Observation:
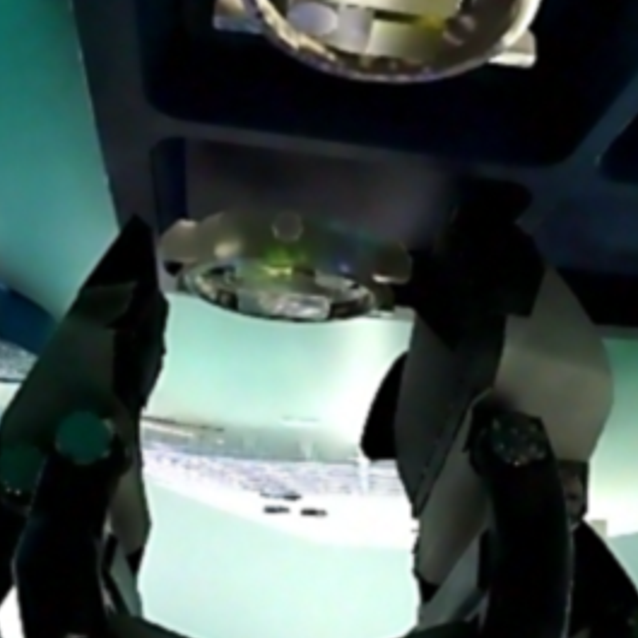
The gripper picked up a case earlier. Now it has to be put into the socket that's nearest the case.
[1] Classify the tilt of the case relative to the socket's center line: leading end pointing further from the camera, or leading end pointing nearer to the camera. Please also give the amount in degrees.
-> 2 degrees nearer

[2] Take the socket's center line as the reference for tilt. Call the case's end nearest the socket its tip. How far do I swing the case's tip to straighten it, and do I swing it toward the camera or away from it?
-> 2°, away from the camera

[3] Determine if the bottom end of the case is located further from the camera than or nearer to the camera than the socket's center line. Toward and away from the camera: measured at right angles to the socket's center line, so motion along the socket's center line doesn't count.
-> nearer

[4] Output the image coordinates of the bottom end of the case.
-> (288, 244)

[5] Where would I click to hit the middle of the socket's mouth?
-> (323, 241)

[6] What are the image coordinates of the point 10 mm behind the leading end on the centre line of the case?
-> (283, 296)

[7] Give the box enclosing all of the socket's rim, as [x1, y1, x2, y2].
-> [150, 132, 542, 310]

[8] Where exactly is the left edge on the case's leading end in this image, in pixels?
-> (191, 234)

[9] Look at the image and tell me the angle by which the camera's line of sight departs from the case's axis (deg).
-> 69

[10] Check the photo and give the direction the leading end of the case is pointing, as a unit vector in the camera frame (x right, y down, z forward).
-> [0.06, -0.89, 0.45]

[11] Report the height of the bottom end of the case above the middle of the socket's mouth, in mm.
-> 2.4

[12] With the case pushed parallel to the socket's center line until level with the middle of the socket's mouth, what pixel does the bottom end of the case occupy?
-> (289, 232)

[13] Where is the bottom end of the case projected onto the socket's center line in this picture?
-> (322, 252)
